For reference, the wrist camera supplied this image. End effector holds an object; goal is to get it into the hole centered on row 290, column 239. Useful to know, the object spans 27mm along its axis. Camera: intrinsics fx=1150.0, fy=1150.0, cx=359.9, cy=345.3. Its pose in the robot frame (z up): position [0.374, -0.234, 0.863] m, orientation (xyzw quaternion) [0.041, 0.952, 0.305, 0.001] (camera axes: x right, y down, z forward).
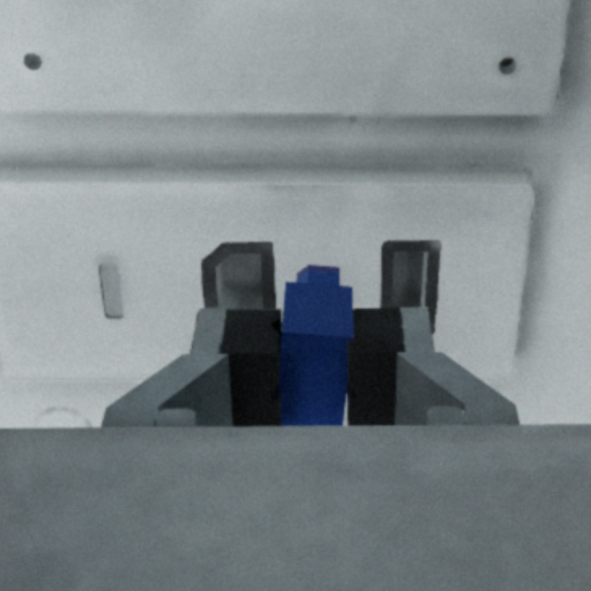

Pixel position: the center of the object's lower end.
(314, 303)
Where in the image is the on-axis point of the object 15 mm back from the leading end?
(313, 347)
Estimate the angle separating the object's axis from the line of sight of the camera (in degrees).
32°
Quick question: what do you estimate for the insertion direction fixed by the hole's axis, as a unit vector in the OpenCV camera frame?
[-0.02, -0.58, 0.81]
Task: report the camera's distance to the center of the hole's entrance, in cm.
25.0 cm
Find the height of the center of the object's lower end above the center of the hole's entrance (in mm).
25 mm
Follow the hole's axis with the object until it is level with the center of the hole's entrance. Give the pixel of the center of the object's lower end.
(316, 237)
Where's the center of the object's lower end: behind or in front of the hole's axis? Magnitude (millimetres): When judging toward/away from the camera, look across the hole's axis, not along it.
in front, 15 mm
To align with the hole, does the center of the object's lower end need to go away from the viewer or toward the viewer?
away
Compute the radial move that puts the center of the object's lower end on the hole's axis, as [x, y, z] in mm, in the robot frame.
[17.8, 11.6, 0.0]
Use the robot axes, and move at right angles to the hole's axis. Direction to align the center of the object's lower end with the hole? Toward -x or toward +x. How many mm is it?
+x, 18 mm
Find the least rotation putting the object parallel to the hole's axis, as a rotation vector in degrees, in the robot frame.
[-1, 0, 0]
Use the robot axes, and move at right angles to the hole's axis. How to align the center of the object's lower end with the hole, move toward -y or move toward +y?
+y
